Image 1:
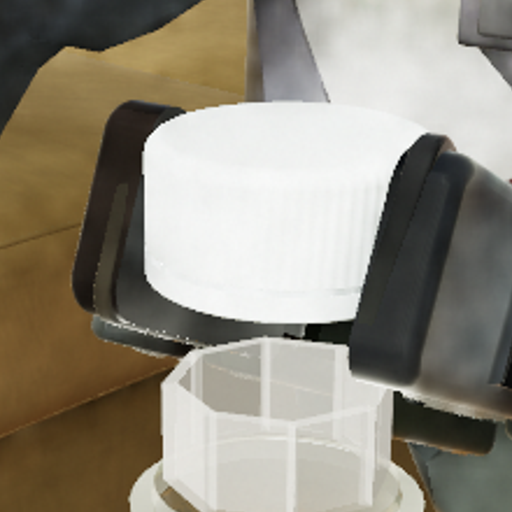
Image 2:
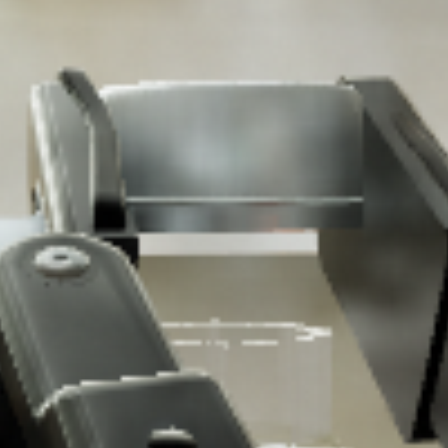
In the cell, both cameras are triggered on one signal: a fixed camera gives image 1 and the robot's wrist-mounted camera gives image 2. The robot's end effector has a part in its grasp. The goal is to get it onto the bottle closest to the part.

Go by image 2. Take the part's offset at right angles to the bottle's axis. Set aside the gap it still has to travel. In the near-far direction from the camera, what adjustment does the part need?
Move it farther from the camera.
